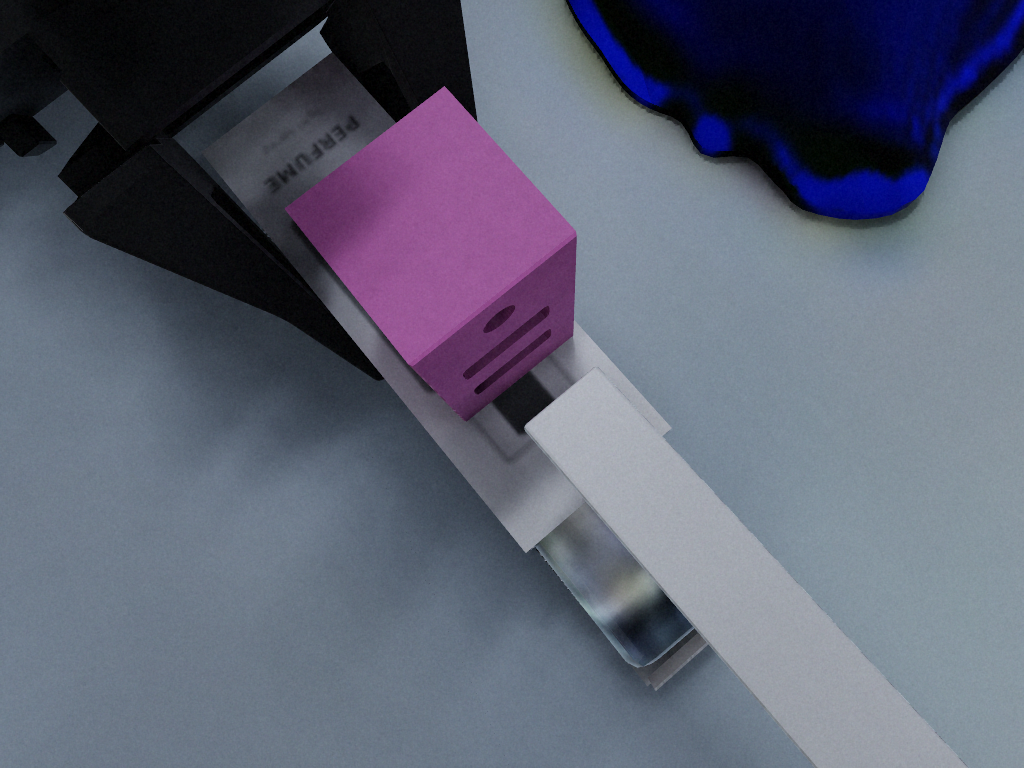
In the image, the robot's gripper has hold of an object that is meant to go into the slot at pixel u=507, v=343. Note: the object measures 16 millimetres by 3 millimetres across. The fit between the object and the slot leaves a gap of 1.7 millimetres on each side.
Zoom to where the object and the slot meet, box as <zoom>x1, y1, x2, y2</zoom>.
<zoom>270, 200, 820, 750</zoom>
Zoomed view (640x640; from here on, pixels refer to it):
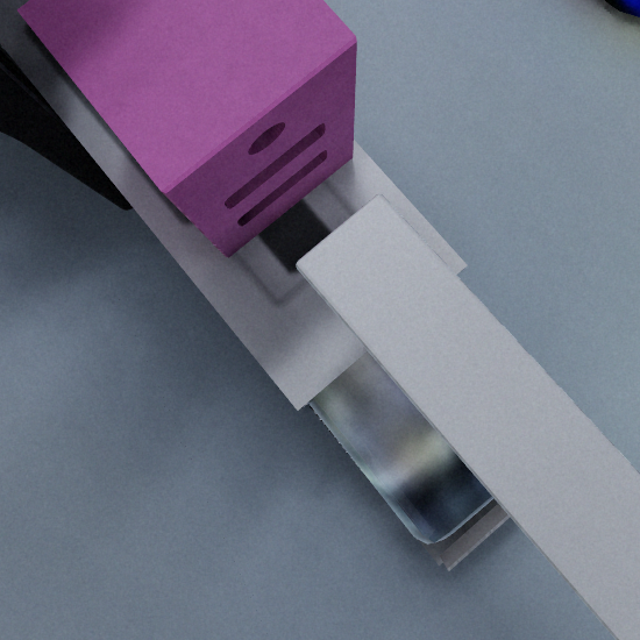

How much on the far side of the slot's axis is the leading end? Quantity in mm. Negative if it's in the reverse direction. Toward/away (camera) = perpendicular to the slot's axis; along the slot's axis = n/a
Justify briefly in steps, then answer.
Leading end at (337, 229), slot at (275, 166)
Gap along the axis ≈ 14.2 mm
Pushed straight in, it lands at (275, 155)
Its miss has a component of 9.3 px toward the camera
Scale that way ≈ 1.7 px/mm
Offset = 9.3 / 1.7 = 5.5 mm
So: -5.5

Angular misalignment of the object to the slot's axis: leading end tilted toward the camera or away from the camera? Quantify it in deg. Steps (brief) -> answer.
If it were straight, the object would be seen about 82° from end-on
It's seen about 78° from end-on
Its rear end leans 82 - 78 = 4° toward the camera, so its leading end points away from the camera
So: Away, 4°

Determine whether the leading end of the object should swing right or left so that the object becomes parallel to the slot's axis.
Right

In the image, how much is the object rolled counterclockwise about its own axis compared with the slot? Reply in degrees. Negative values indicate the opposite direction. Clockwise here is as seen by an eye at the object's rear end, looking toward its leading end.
-1

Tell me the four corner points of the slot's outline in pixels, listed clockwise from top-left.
(223, 202), (324, 120), (325, 133), (229, 210)

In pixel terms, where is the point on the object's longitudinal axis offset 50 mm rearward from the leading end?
(596, 519)

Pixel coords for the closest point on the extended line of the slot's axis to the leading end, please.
(335, 237)
